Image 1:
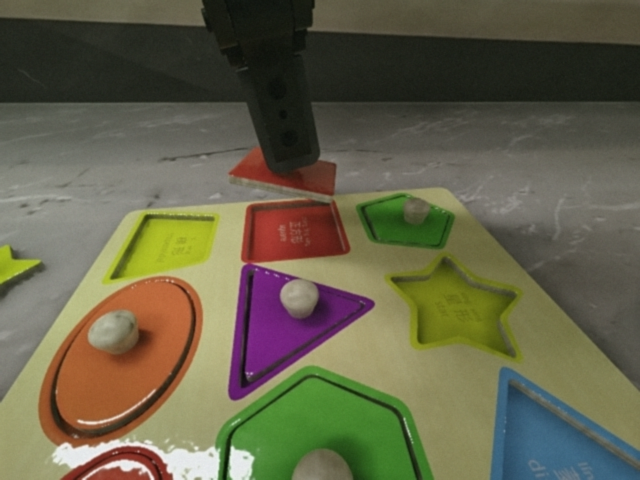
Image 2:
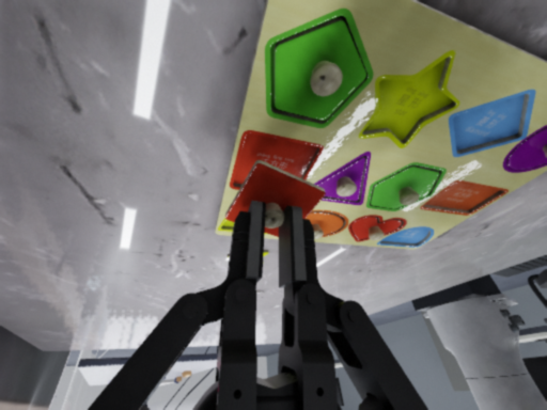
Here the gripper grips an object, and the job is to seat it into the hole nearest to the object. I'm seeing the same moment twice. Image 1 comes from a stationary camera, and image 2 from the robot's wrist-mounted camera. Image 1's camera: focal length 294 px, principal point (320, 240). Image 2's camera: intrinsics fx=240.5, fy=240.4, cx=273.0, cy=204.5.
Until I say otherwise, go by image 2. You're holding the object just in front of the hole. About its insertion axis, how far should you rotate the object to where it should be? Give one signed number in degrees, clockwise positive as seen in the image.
-13°

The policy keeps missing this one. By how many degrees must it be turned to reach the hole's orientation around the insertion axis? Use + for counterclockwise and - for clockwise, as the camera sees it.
13°

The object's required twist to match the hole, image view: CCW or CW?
CCW

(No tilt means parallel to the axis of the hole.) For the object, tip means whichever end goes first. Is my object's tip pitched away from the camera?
Yes.

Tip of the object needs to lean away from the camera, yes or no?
No

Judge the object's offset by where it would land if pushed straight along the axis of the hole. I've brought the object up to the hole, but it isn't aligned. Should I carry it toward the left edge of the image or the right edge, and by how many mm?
The right edge, 2.4 mm
